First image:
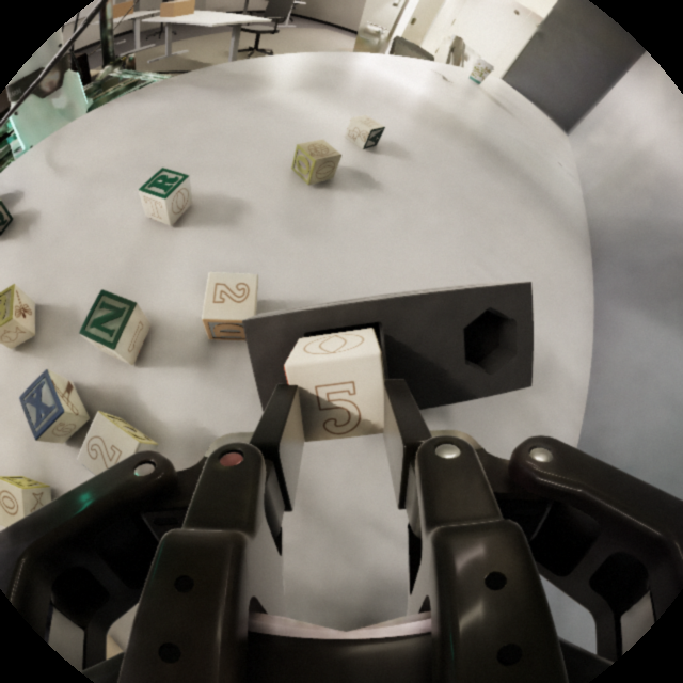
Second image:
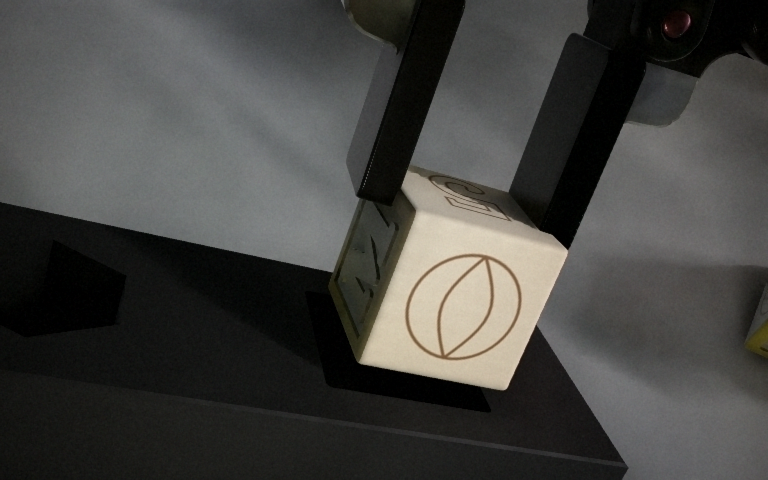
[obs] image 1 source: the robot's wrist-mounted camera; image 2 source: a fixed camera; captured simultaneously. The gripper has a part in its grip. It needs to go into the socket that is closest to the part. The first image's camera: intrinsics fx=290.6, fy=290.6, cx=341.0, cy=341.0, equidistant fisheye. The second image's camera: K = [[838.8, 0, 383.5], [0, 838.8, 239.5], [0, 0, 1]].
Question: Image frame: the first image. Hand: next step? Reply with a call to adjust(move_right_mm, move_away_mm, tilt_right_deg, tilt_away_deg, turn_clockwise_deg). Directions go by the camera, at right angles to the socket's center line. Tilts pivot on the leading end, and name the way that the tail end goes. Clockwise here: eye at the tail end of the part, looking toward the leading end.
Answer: adjust(2.7, -0.4, 0, -4, 0)

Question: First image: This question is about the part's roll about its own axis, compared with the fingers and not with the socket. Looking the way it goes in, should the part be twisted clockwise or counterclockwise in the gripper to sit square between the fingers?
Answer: It should be twisted clockwise in the gripper.

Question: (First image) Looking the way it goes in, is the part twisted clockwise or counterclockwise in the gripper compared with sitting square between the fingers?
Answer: It's twisted counterclockwise in the gripper.

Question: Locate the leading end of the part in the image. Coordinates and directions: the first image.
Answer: (341, 367)

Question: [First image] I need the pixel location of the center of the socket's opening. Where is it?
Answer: (348, 364)

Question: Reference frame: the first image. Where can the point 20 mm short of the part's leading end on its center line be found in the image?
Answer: (339, 388)

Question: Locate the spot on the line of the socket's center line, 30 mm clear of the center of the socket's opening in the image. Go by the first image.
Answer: (348, 390)

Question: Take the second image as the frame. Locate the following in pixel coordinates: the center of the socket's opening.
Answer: (393, 348)

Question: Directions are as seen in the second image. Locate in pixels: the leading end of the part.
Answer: (412, 338)

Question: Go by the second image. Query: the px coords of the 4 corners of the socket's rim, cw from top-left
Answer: (304, 290), (447, 318), (492, 413), (326, 386)

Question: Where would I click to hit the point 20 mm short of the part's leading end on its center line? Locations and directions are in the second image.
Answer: (448, 248)

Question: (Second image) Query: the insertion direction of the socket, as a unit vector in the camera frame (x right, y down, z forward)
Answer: [-0.34, 0.86, 0.39]

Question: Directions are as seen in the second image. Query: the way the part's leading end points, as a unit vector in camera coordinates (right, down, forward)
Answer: [-0.34, 0.89, 0.32]

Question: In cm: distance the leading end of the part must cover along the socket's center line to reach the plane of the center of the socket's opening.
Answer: 0.32 cm

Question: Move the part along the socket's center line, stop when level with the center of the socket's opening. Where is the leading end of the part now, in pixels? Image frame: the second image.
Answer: (406, 351)

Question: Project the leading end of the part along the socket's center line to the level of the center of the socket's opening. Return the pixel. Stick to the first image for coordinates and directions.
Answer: (341, 364)
